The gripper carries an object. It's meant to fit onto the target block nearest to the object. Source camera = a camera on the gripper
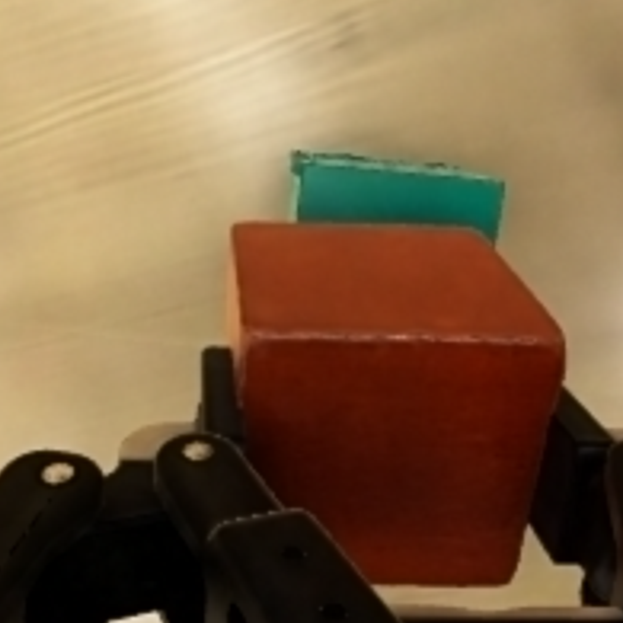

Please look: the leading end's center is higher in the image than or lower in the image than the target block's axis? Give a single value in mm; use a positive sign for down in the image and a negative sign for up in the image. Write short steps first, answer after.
Leading end at (341, 330), target block at (386, 270)
Gap along the axis ≈ 8.1 mm
Pushed straight on, it lands at (338, 322)
Its miss has a component of 52.1 px down in the image
Scale that way ≈ 4.39 px/mm
Offset = 52.1 / 4.39 = 11.9 mm
Answer: 11.9
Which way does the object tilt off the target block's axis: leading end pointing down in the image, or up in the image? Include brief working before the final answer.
Leading end at (341, 330)
50 mm back along its center line: (390, 472)
If it were straight, that would be at (371, 402)
The difference has a component of 73.7 px down in the image
At about 5.92 px/mm, that's 73.7 / 5.92 = 12.4 mm
Its back end leans asin(12.4 / 50) = 14° that way, so its leading end points up in the image
Answer: Up
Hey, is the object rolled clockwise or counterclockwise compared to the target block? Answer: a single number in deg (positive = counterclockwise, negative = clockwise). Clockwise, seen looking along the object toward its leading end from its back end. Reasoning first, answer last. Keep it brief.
Across its leading end, its midline runs from (224, 328) to (458, 332)
Matched to the target block, that would run from (225, 321) to (456, 339)
So it's rolled about 4° counterclockwise
Answer: 4
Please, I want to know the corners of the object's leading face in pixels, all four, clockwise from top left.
(229, 219), (476, 224), (441, 429), (220, 424)
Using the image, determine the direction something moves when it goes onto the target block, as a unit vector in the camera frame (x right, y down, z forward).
[0.08, -0.18, 0.98]
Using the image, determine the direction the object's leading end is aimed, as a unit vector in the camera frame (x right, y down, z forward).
[0.00, -0.42, 0.91]
